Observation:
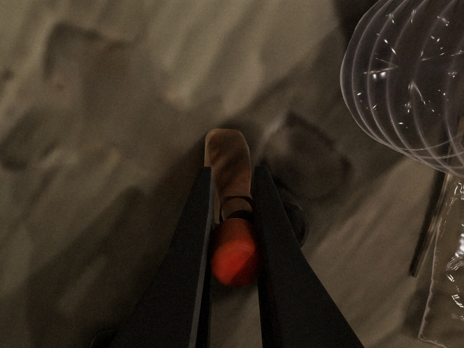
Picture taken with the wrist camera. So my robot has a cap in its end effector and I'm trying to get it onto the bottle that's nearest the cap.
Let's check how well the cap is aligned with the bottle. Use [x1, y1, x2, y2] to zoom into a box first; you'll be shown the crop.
[170, 160, 300, 290]
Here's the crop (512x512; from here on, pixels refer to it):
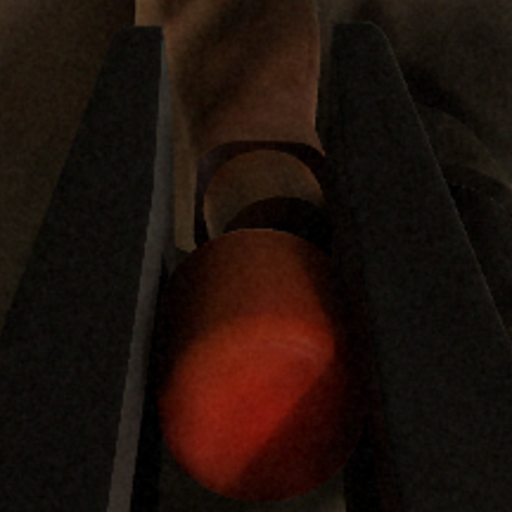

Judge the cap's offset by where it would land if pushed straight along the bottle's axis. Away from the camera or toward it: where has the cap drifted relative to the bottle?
Toward it

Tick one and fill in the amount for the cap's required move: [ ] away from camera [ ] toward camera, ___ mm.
Away from camera, 3.0 mm

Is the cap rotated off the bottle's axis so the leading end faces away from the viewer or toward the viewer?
Away

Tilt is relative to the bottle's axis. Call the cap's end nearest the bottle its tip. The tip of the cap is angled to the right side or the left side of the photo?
It is angled to the right side.

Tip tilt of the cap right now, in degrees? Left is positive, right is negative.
-5°

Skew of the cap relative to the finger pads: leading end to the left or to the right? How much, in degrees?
Left, 1 degree
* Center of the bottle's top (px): (279, 255)
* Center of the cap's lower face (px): (255, 312)
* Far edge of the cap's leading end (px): (281, 396)

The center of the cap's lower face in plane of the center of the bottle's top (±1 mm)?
No
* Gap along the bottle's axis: 13.0 mm
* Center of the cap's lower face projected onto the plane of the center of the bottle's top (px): (233, 230)
